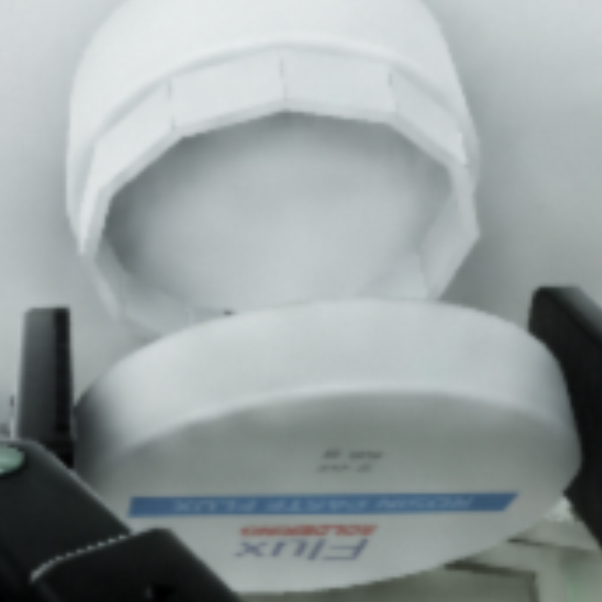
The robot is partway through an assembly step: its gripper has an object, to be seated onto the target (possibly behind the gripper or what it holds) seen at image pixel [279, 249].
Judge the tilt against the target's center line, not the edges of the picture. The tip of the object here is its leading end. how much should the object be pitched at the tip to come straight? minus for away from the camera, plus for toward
-7°
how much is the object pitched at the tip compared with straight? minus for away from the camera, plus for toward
+7°
